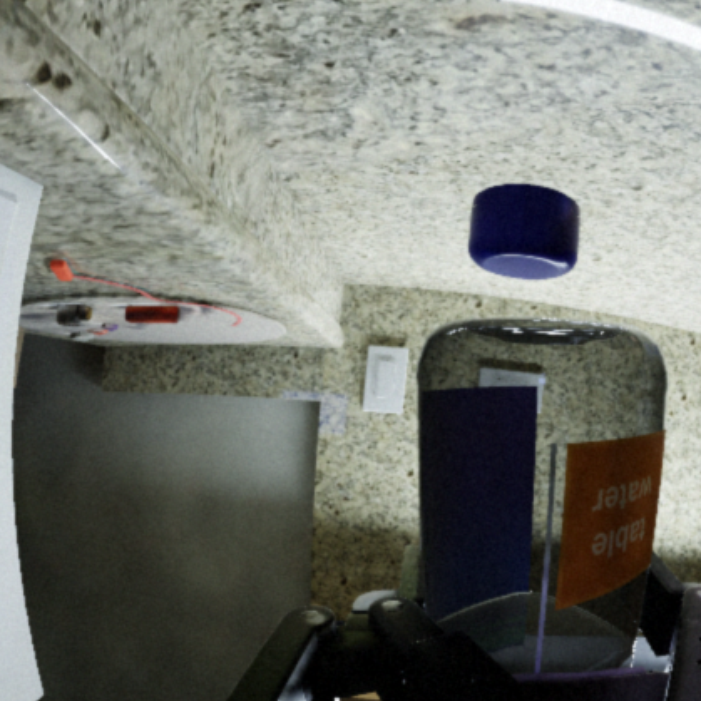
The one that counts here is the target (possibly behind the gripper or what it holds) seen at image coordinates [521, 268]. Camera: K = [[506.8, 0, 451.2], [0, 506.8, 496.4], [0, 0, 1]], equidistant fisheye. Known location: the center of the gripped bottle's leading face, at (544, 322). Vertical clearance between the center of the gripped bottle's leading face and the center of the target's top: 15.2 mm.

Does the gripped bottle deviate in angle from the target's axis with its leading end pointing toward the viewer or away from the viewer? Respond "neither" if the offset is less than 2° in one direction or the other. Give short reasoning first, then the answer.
If it were straight, the gripped bottle would be seen about 78° from end-on
It's seen about 87° from end-on
Its tail end leans 87 - 78 = 9° away from the viewer, so its leading end points toward the viewer
Answer: Toward
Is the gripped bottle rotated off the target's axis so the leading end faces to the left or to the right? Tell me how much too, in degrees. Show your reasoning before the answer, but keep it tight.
Leading end at (544, 322)
50 mm back along its center line: (538, 498)
If it were straight, that would be at (525, 503)
The difference has a component of 13.0 px to the right
At about 3.53 px/mm, that's 13.0 / 3.53 = 3.7 mm
Its tail end leans asin(3.7 / 50) = 4° that way, so its leading end points to the left
Answer: 4° left
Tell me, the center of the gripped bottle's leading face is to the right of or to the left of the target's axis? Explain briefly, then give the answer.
Leading end at (544, 322), target at (521, 268)
Gap along the axis ≈ 15.2 mm
Pushed straight on, it lands at (548, 270)
Its miss has a component of 27.1 px to the right
Scale that way ≈ 3.62 px/mm
Offset = 27.1 / 3.62 = 7.5 mm
Answer: Right
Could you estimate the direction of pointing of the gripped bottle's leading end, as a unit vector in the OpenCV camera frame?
[0.00, -0.96, -0.29]
